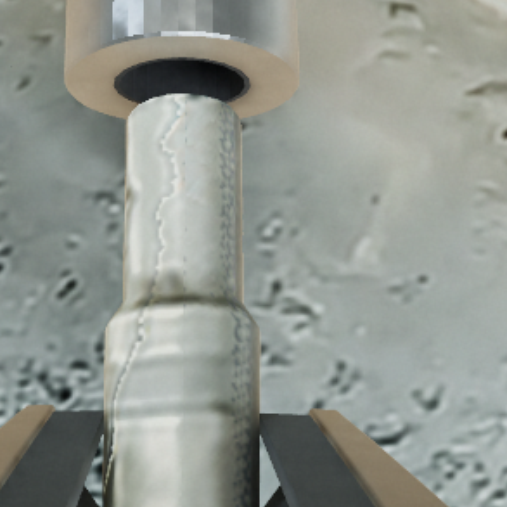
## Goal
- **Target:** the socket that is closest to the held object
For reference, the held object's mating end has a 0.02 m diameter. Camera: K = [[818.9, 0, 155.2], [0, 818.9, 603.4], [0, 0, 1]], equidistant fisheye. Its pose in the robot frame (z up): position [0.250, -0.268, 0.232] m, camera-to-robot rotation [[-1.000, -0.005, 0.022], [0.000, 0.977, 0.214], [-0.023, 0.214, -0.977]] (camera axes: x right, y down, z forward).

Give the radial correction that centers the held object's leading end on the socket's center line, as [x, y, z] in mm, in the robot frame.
[0.2, 0.0, -5.5]
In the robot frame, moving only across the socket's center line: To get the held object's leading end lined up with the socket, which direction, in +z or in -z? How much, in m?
-z, 0.005 m
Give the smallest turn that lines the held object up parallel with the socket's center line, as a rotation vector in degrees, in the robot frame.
[-7, 0, 0]
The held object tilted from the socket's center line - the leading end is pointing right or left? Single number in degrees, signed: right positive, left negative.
0.3
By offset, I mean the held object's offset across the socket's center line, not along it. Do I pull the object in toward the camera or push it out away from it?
Push it out away from the camera, 5 mm.
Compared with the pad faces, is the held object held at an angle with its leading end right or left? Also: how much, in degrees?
Left, 0.1°
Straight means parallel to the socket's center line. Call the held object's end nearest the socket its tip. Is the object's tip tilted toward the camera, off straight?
No.
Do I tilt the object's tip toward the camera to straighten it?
Yes.
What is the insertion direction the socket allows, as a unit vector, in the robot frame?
[0.00, -1.00, 0.00]
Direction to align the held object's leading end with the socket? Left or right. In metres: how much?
0.000 m
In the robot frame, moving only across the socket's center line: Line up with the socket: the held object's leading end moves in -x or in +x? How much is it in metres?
0.000 m
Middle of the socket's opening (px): (182, 85)
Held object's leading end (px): (184, 119)
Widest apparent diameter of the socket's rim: 125 px
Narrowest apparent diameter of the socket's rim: 47 px
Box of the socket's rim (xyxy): [119, 59, 244, 107]
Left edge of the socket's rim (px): (119, 85)
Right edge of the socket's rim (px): (245, 86)
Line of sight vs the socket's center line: 66.0°
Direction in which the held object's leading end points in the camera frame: [0.01, -1.00, -0.09]
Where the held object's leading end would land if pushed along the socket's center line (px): (183, 72)
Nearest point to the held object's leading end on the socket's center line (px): (182, 131)
